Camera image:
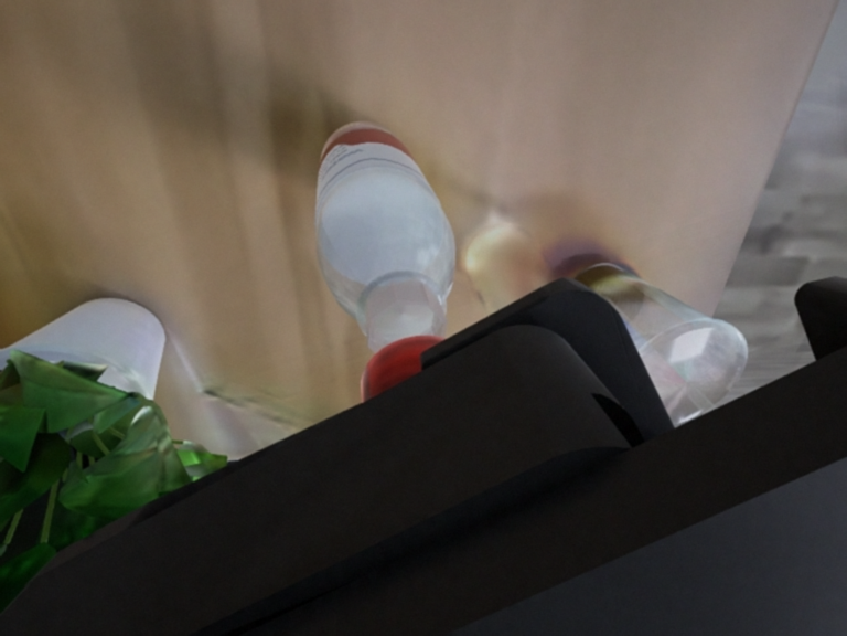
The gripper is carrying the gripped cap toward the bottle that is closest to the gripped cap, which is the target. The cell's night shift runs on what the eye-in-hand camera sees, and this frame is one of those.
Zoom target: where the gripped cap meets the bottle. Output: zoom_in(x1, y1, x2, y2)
zoom_in(320, 250, 520, 450)
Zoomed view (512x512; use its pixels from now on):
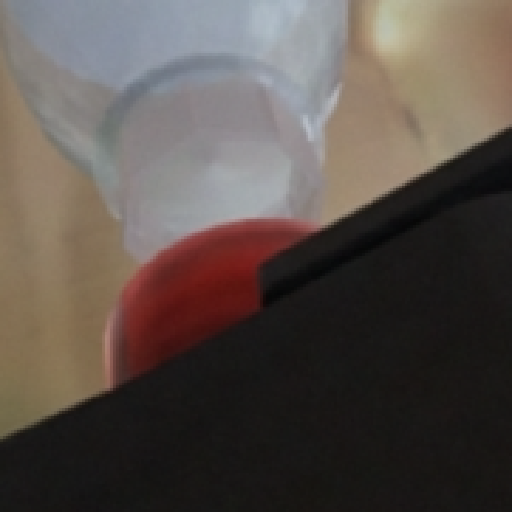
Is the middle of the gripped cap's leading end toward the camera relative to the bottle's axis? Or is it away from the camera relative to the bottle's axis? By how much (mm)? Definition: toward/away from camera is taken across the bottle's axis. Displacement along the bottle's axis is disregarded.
2.1 mm toward
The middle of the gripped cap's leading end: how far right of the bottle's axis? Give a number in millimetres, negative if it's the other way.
-0.1
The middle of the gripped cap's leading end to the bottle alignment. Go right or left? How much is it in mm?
0.1 mm right
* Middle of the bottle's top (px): (225, 217)
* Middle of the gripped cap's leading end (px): (256, 340)
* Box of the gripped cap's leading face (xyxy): [105, 218, 401, 448]
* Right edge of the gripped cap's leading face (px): (401, 303)
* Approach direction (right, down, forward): [-0.17, -0.52, 0.83]
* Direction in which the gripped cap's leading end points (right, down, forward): [-0.16, -0.53, 0.84]
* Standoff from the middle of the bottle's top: 27.3 mm
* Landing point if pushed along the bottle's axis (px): (220, 204)
